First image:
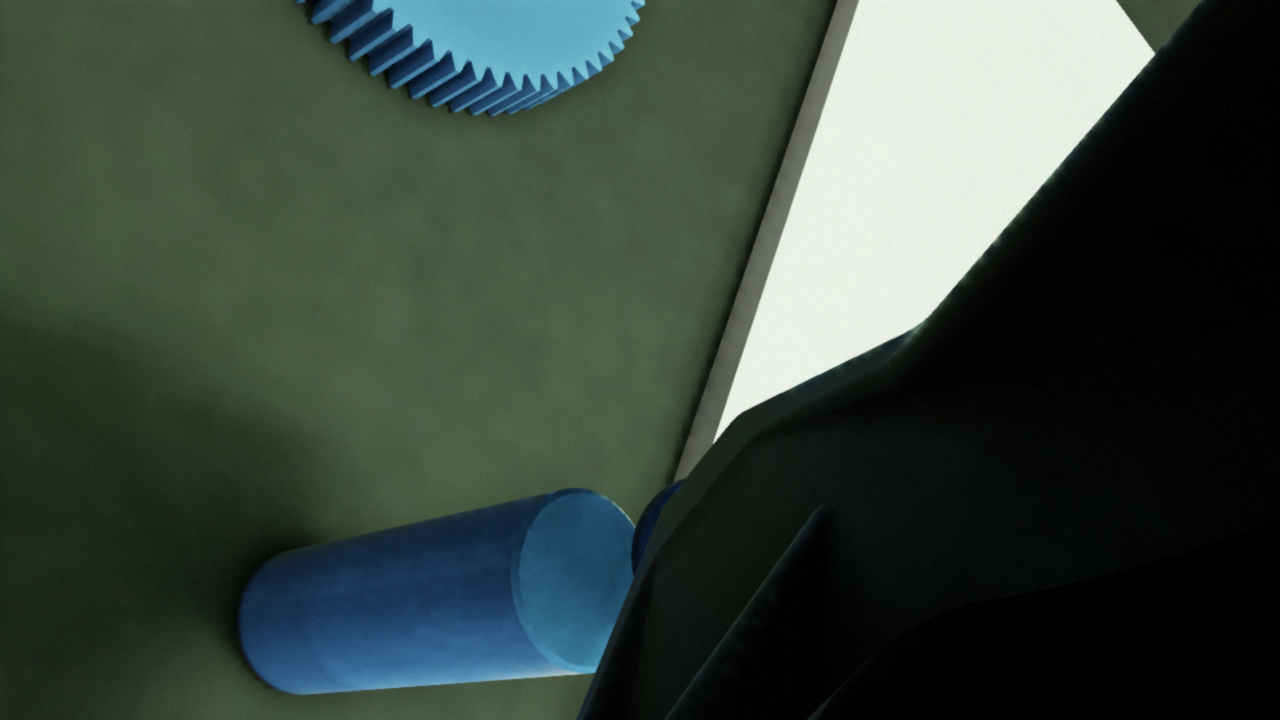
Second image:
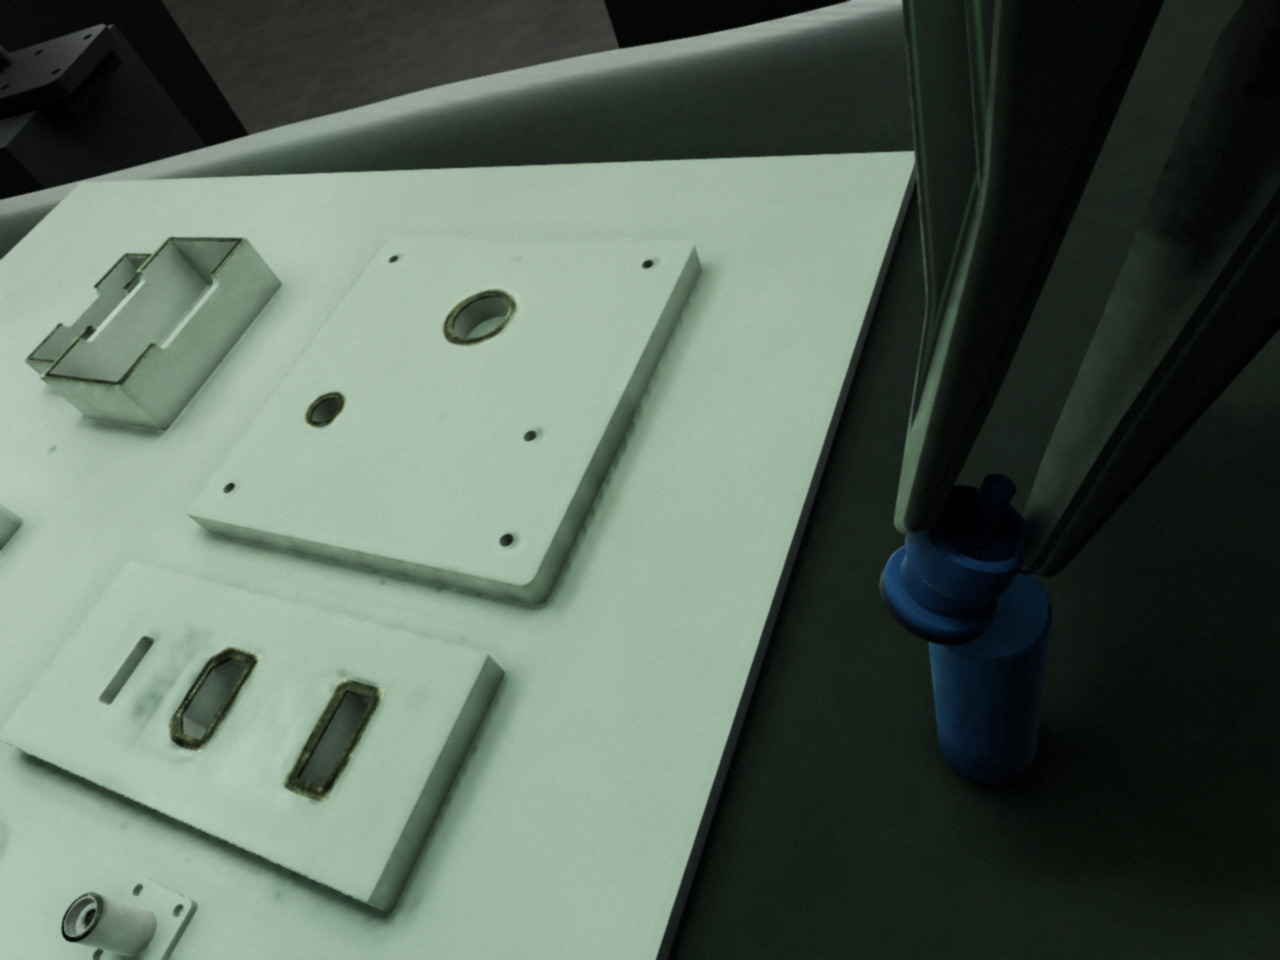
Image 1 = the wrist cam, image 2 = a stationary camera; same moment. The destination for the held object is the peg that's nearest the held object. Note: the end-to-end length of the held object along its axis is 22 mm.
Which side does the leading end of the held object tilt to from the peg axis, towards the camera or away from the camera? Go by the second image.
Towards
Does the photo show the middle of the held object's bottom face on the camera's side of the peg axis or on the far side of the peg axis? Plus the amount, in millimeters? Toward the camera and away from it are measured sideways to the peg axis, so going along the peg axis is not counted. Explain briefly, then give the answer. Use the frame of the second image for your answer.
The second image: leading end at (933, 599), peg at (987, 606)
The first image: leading end at (707, 558), peg at (587, 578)
Let g be the gap along the axis, d the offset away from the second image's camera, and s the offset to the right in the second image
s ≈ -6.5 mm
In the second image it looks 0.6 mm out along the axis: 0.48 g + 0.88 d + 0.05 s = 0.6
In the first image it looks 10.4 mm out along the axis: 0.66 g - 0.3 d - 0.69 s = 10.4
Solving: g = 7.6 mm, d = -3.1 mm
Answer: 3.1 mm to the camera's side
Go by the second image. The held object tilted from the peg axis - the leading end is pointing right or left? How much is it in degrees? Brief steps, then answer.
Leading end at (933, 599)
20 mm back along its center line: (993, 496)
If it were straight, that would be at (925, 512)
The difference has a component of 68.0 px right
At about 9.49 px/mm, that's 68.0 / 9.49 = 7.2 mm
Its rear end leans asin(7.2 / 20) = 21° that way, so its leading end points left
Answer: 21 degrees left
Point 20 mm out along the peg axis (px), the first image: (758, 553)
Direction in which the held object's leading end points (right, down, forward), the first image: [-0.34, 0.20, 0.92]
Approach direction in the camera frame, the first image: [-0.68, 0.21, 0.71]
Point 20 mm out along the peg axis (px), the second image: (987, 524)
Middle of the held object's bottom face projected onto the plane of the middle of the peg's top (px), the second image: (936, 626)
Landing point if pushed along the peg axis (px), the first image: (647, 567)
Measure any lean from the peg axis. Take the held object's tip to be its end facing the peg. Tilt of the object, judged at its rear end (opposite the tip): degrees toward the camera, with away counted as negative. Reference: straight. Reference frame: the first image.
23°
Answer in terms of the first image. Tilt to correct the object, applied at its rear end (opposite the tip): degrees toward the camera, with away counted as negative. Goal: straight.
-23°
